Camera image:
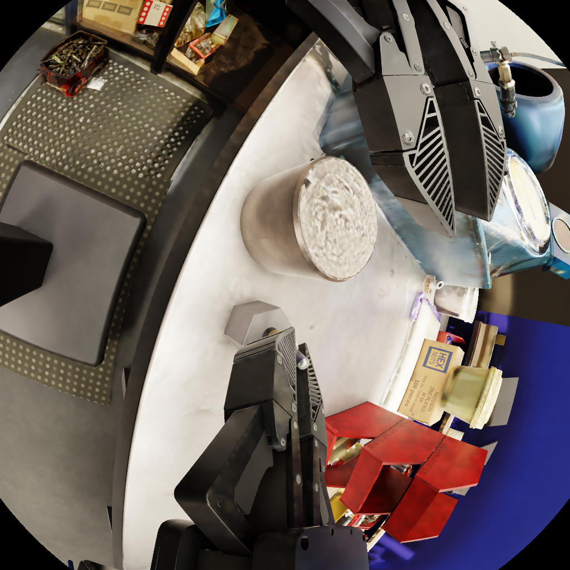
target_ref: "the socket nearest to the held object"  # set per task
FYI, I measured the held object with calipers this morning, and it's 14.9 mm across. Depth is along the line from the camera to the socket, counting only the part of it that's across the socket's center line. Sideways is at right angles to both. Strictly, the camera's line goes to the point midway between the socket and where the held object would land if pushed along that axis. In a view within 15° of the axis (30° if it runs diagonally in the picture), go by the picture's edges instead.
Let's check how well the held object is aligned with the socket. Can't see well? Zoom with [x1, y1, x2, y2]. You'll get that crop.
[230, 290, 330, 390]
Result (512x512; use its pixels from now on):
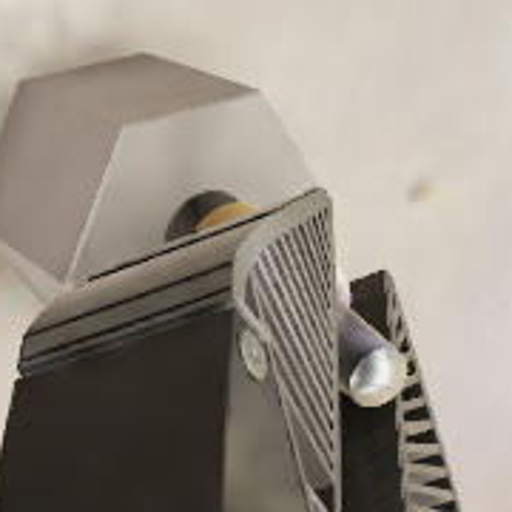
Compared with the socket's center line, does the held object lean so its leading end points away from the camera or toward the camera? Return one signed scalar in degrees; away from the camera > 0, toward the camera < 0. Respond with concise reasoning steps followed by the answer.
Leading end at (232,250)
30 mm back along its center line: (331,337)
If it were straight, that would be at (366,315)
The difference has a component of 18.6 px toward the camera
At about 5.38 px/mm, that's 18.6 / 5.38 = 3.5 mm
Its back end leans asin(3.5 / 30) = 7° that way, so its leading end points away from the camera
=> 7
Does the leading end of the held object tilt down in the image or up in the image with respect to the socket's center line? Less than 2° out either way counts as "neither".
Up
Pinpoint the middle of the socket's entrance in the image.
(207,240)
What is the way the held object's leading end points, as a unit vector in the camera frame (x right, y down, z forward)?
[-0.45, -0.19, 0.87]
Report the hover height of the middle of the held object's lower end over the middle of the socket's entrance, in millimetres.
6.2 mm
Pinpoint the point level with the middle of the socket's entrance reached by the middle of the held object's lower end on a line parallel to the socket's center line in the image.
(209,238)
